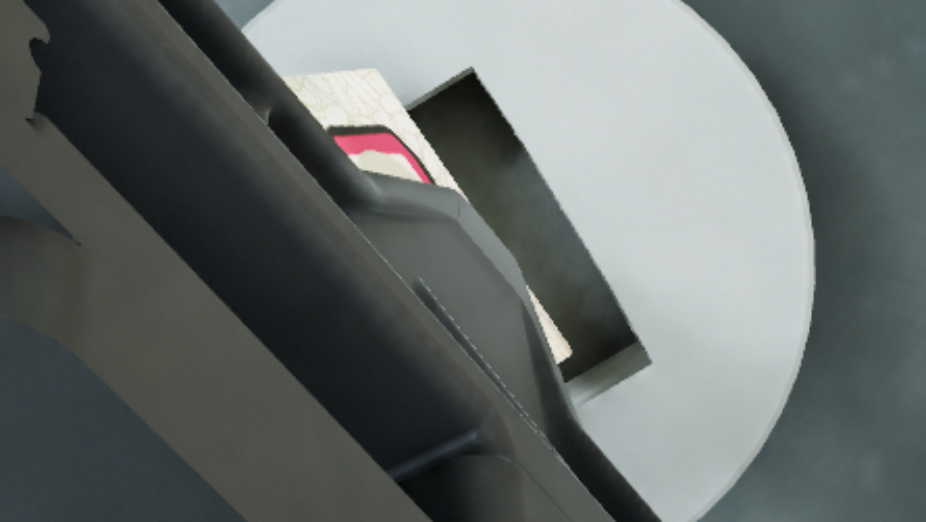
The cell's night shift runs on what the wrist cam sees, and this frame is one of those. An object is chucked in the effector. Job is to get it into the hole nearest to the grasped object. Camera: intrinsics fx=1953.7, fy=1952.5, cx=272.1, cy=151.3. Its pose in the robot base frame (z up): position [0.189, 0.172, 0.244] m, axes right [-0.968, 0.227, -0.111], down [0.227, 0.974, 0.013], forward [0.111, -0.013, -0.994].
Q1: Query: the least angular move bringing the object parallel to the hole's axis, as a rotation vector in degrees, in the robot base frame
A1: [0, -16, 0]

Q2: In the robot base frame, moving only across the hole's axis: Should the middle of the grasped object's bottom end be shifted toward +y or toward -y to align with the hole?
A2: +y

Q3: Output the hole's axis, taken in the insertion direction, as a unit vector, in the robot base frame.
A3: [0.00, 0.00, -1.00]

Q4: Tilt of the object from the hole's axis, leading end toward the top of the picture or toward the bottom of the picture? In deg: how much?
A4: 3° up

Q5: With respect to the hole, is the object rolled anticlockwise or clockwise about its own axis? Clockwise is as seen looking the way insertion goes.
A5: anticlockwise

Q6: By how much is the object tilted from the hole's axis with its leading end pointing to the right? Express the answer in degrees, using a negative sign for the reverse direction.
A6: 16

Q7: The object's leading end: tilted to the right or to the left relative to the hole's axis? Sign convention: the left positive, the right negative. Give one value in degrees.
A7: -16

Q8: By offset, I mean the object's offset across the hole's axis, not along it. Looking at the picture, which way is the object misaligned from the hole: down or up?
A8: Up

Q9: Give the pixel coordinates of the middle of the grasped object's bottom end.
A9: [396, 263]

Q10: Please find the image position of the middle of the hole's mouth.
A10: [473, 266]

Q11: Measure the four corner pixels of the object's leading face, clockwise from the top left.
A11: [230, 180], [375, 67], [573, 352], [417, 458]

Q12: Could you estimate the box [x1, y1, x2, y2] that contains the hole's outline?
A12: [293, 63, 656, 469]

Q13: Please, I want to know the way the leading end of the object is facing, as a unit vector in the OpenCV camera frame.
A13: [0.38, -0.07, 0.92]

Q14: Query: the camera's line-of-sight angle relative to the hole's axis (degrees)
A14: 4

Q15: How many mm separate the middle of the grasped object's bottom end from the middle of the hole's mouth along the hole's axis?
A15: Hard to tell from nearly end-on: probably 0 to 11 mm. A side view would settle it.

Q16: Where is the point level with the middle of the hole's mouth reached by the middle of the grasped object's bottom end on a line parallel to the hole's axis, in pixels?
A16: [399, 259]

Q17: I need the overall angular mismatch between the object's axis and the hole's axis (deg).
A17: 16
